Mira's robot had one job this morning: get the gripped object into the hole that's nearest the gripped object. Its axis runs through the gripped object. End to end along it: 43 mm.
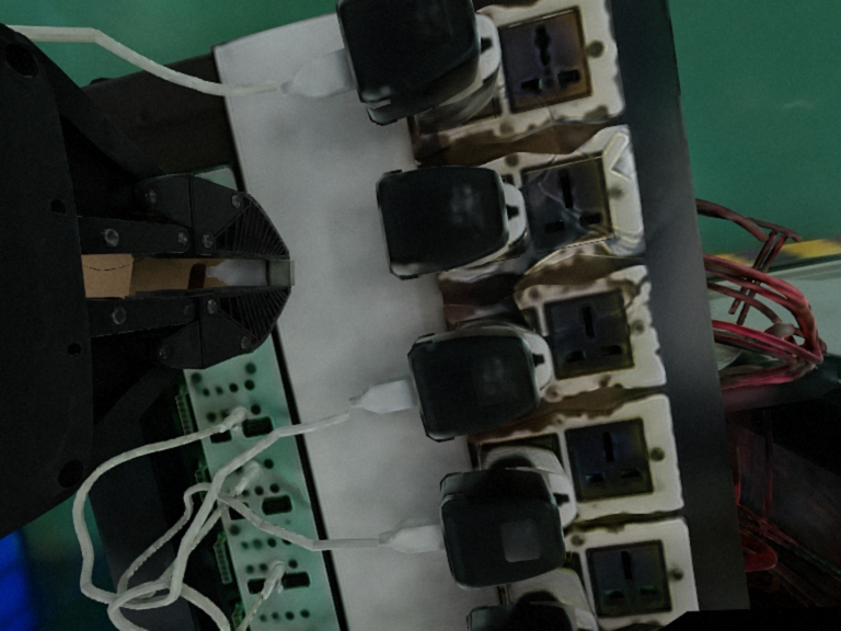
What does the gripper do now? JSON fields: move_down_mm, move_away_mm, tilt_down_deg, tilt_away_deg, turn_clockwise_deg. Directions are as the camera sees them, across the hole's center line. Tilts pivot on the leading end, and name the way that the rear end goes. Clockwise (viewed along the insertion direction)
{"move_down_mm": 7.3, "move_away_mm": -3.1, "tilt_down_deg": 12, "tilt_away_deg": 7, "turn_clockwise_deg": 0}
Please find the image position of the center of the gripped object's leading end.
(208, 271)
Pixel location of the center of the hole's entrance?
(196, 284)
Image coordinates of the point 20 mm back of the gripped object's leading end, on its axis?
(247, 272)
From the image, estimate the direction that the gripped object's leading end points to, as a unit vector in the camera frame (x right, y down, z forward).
[-0.99, -0.03, 0.12]
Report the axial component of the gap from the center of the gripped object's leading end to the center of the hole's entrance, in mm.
2.4
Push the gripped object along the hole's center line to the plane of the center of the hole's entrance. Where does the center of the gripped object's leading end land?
(203, 270)
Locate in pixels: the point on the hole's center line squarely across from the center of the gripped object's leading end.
(201, 285)
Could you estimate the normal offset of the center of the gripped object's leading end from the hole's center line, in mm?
8.0
